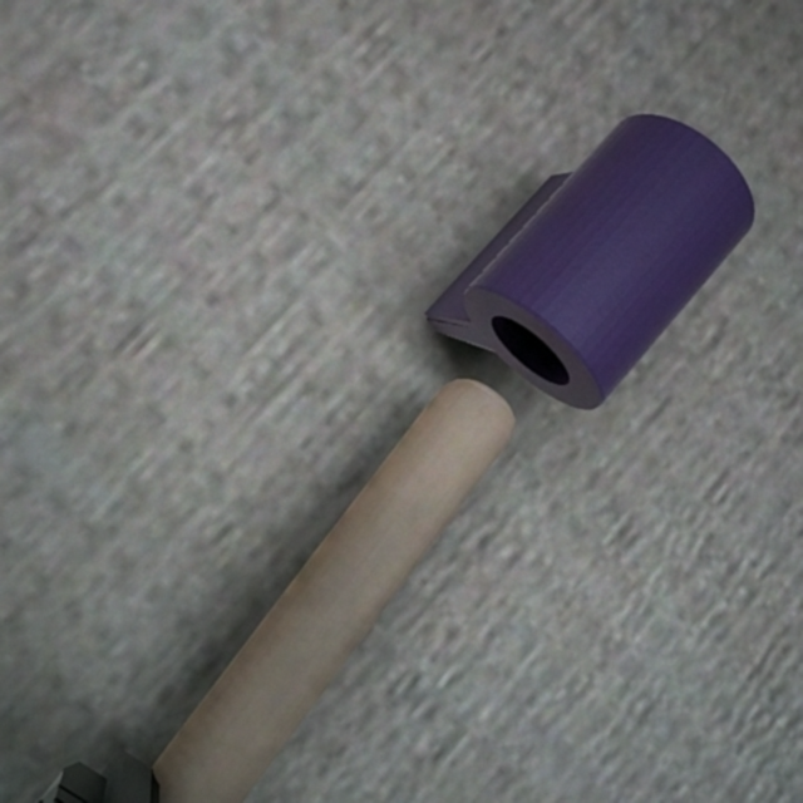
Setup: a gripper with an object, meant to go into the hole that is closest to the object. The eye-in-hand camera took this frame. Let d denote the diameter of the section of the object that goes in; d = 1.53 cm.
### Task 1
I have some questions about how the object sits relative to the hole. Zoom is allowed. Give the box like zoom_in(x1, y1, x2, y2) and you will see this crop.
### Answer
zoom_in(150, 310, 570, 730)
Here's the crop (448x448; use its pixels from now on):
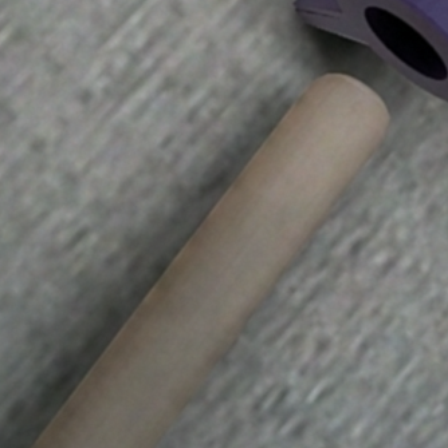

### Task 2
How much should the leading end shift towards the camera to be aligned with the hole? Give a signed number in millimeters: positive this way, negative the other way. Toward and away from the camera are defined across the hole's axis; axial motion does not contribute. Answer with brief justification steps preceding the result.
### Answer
Leading end at x=363, y=90, hole at x=405, y=43
Gap along the axis ≈ 7.7 mm
Pushed straight in, it lands at x=393, y=56
Its miss has a component of 17.0 px further from the camera
Scale that way ≈ 1.89 px/mm
Offset = 17.0 / 1.89 = 9.0 mm
Final answer: 9.0

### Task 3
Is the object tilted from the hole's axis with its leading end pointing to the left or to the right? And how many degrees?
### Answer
Left, 5 degrees

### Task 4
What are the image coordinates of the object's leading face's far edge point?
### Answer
x=357, y=96

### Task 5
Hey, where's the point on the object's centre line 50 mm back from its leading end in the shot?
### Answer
x=176, y=346

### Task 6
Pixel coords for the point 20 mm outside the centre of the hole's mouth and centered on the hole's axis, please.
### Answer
x=321, y=139

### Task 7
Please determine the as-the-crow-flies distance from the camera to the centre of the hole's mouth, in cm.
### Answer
14.3 cm

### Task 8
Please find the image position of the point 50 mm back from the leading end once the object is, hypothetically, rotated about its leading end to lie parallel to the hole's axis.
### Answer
x=153, y=327
